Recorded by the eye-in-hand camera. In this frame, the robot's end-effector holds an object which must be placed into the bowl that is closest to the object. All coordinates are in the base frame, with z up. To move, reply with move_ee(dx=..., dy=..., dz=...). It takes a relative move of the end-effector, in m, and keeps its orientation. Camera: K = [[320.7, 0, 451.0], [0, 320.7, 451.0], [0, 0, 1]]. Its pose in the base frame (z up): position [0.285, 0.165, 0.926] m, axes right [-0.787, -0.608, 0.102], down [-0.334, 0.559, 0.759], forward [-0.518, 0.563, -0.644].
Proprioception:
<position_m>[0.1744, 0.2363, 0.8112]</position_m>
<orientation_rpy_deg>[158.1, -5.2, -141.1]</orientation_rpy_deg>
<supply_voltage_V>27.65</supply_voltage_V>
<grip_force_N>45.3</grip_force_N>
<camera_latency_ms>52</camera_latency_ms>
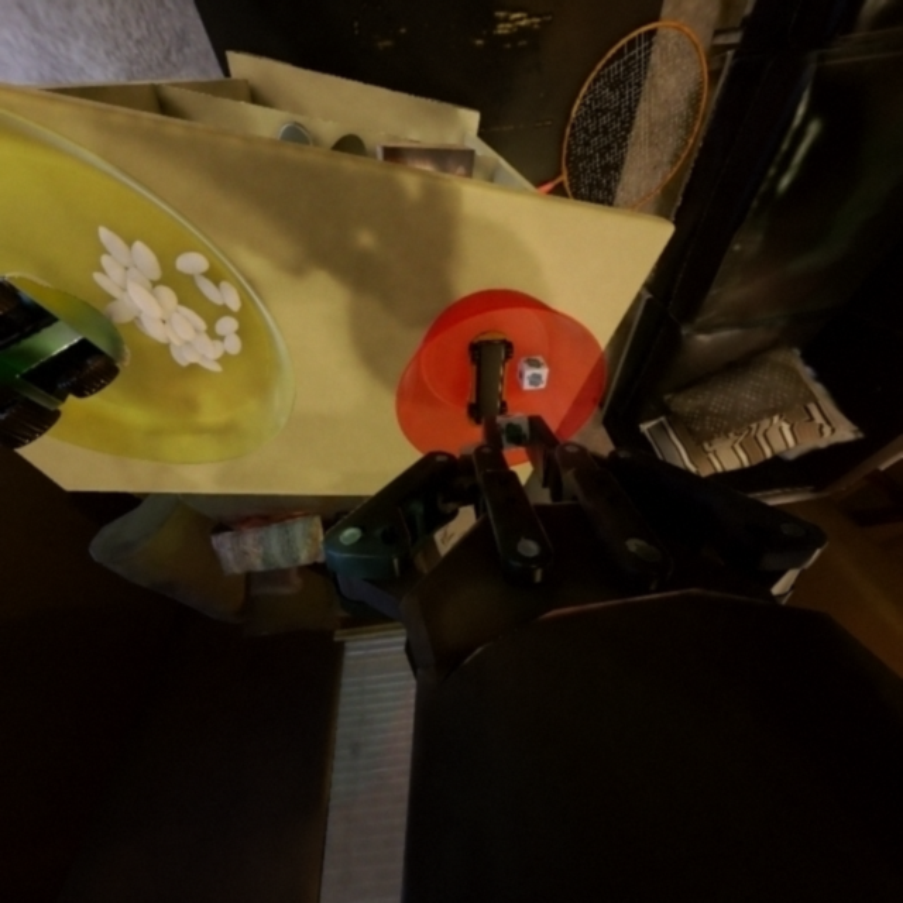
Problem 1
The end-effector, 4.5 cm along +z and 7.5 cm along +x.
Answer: move_ee(dx=0.0750, dy=0.0000, dz=0.0450)
